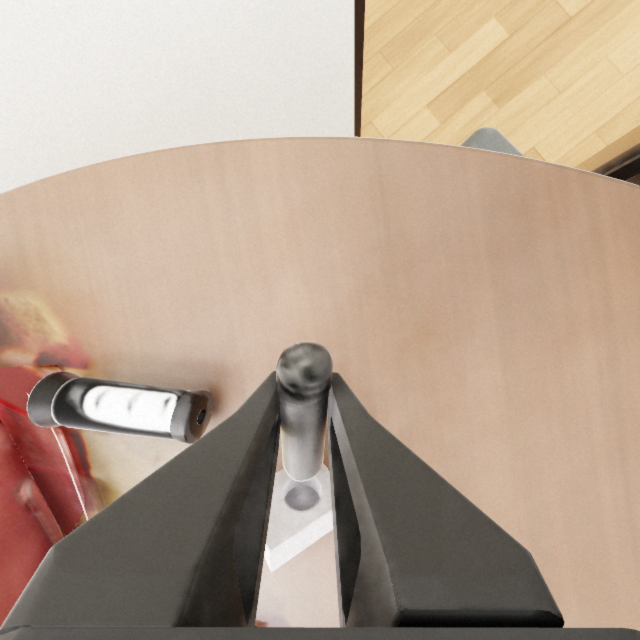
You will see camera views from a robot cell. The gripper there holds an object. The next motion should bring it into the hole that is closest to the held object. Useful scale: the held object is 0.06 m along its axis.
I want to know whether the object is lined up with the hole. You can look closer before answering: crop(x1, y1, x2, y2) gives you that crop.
crop(210, 350, 390, 530)
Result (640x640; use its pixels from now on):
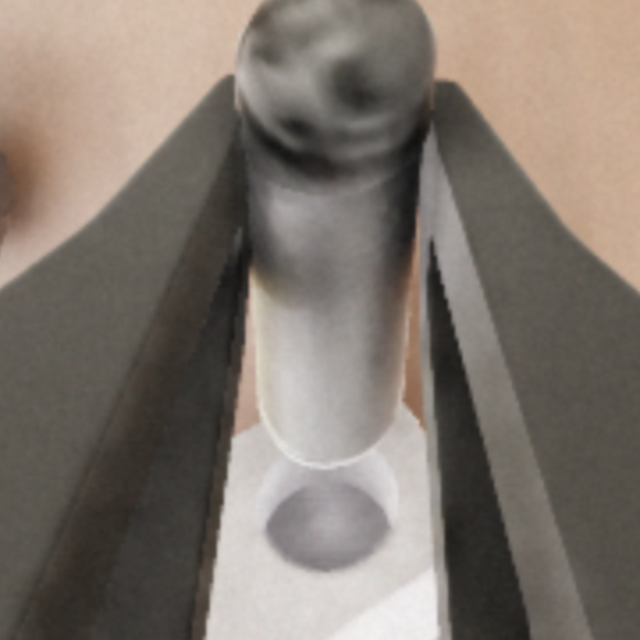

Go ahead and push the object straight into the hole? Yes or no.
Yes. It's lined up and straight, so slide it straight in.
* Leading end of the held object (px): [328, 412]
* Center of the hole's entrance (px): [327, 499]
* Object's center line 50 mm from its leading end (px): [330, 103]
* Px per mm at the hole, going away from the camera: 8.1
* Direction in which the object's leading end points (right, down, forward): [-0.03, 0.81, 0.58]
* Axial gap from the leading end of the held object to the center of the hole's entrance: 18.0 mm
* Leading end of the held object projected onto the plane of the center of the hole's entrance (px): [326, 495]
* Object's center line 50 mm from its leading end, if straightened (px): [336, 96]
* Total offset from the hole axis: 0.5 mm
